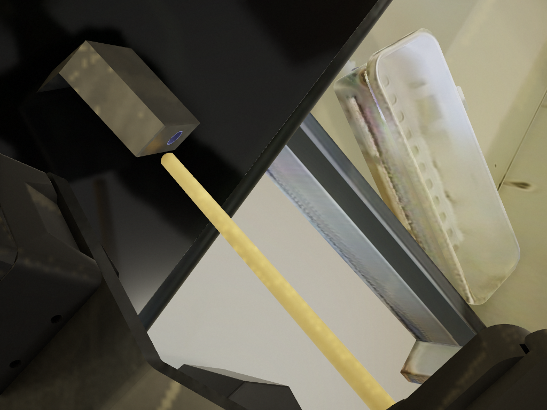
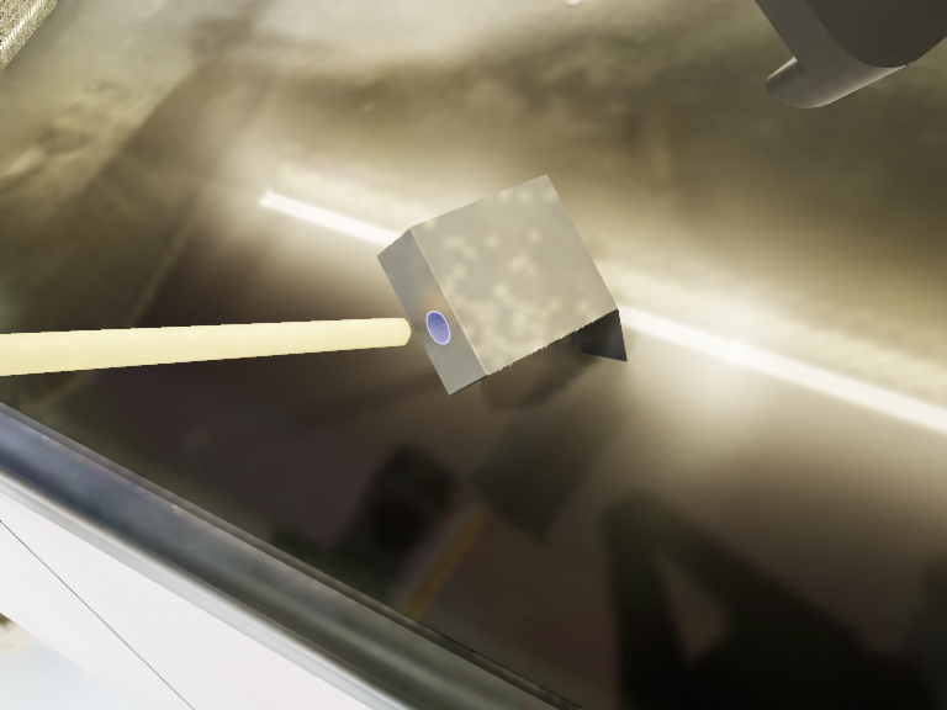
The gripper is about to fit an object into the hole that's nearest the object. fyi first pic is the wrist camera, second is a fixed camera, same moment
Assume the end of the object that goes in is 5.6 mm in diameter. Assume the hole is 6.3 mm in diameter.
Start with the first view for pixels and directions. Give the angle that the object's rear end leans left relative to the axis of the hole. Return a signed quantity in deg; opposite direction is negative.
1
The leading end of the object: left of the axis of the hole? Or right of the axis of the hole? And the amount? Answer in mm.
left, 7 mm
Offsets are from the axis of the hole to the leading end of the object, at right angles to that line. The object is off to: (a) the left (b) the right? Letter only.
a
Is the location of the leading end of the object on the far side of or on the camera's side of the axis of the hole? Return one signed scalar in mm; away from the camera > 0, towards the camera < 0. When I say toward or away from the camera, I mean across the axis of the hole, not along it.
0
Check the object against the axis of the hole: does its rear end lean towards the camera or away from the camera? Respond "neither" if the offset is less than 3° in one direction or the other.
towards
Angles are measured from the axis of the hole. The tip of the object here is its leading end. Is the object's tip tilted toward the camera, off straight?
No.
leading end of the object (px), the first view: (165, 156)
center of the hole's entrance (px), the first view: (174, 137)
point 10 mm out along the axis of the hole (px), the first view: (194, 158)
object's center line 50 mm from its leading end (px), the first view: (255, 260)
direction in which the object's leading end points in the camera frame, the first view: [-0.64, -0.69, 0.34]
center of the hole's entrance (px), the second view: (438, 327)
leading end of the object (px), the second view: (405, 331)
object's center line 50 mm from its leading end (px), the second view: (161, 345)
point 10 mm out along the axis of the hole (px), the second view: (398, 346)
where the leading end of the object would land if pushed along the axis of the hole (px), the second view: (416, 326)
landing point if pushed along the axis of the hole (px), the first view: (160, 150)
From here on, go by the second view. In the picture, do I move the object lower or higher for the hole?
Move it lower in the picture.
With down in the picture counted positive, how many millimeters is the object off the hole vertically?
-2 mm
